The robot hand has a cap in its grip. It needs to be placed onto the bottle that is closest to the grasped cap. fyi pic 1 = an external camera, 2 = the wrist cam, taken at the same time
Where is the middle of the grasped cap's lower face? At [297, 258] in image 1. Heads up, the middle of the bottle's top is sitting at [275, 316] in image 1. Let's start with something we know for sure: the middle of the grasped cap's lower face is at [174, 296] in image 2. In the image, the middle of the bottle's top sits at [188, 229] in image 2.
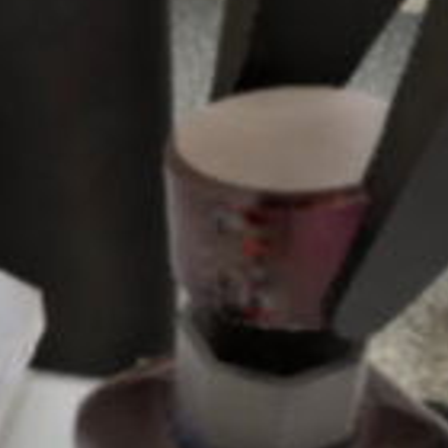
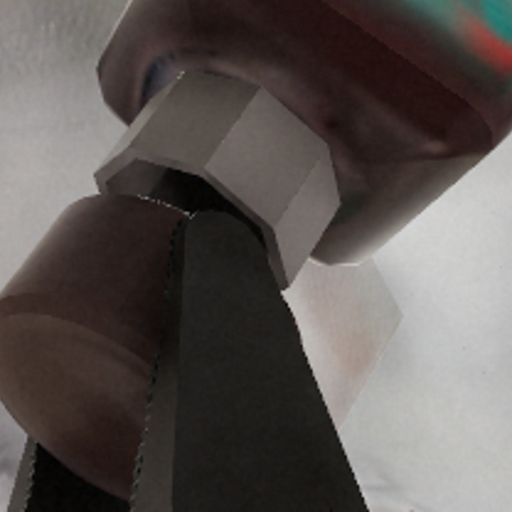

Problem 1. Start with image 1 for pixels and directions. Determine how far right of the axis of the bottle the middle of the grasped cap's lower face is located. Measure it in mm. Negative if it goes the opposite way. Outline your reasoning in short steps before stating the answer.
Leading end at [297, 258], bottle at [275, 316]
Gap along the axis ≈ 7.1 mm
Pushed straight on, it lands at [293, 308]
Its miss has a component of 17.5 px right
Scale that way ≈ 8.81 px/mm
Offset = 17.5 / 8.81 = 2.0 mm
Final answer: 2.0
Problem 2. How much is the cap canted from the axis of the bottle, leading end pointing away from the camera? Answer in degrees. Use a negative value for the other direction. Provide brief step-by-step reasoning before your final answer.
If it were straight, the cap would be seen about 53° from end-on
It's seen about 58° from end-on
Its tail end leans 58 - 53 = 5° away from the camera, so its leading end points toward the camera
Final answer: -5
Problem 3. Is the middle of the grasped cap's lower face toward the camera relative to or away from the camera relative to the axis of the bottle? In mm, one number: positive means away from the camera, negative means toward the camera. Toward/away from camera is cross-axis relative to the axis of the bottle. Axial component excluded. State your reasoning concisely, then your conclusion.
Image 1: leading end at [297, 258], bottle at [275, 316]
Image 2: leading end at [174, 296], bottle at [188, 229]
Let g be the gap along the axis, d the offset away from image 1's camera, and s the offset to the right in image 1
s ≈ 2.0 mm
In image 1 it looks 6.4 mm out along the axis: 0.76 g + 0.65 d - 0.01 s = 6.4
In image 2 it looks 6.2 mm out along the axis: 0.86 g - 0.37 d + 0.35 s = 6.2
Solving: g = 7.1 mm, d = 1.6 mm
Final answer: 1.6
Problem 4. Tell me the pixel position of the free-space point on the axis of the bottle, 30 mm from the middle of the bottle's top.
[290, 71]
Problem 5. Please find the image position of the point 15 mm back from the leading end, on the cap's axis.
[297, 133]
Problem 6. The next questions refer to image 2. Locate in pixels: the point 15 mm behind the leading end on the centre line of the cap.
[98, 412]
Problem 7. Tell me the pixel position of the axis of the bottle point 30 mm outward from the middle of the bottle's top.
[23, 468]
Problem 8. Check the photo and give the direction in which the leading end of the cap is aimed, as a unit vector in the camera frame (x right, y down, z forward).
[0.54, -0.58, 0.62]
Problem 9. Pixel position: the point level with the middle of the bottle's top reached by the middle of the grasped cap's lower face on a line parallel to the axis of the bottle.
[209, 244]
